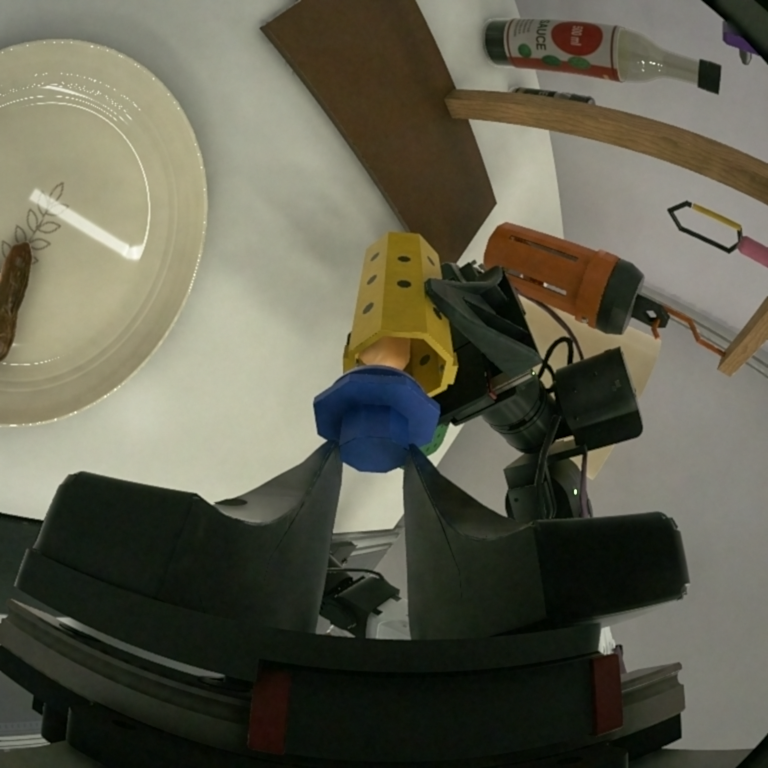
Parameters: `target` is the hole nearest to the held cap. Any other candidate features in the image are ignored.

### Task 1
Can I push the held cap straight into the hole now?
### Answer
Not yet. Shift the held cap 9 mm right and 6 mm away from the camera. Then push it straight in.
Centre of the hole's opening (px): (399, 371)
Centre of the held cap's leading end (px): (377, 395)
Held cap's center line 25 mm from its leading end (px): (373, 447)
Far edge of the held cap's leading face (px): (377, 422)
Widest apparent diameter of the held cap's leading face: 89 px
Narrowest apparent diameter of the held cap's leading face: 59 px
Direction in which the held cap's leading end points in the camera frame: [0.04, -0.73, 0.68]
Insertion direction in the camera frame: [0.04, -0.73, 0.68]
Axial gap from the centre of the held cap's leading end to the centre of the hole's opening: 20 mm
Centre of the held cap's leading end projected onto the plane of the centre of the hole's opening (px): (379, 361)
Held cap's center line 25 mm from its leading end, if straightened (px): (373, 447)
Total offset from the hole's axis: 10 mm
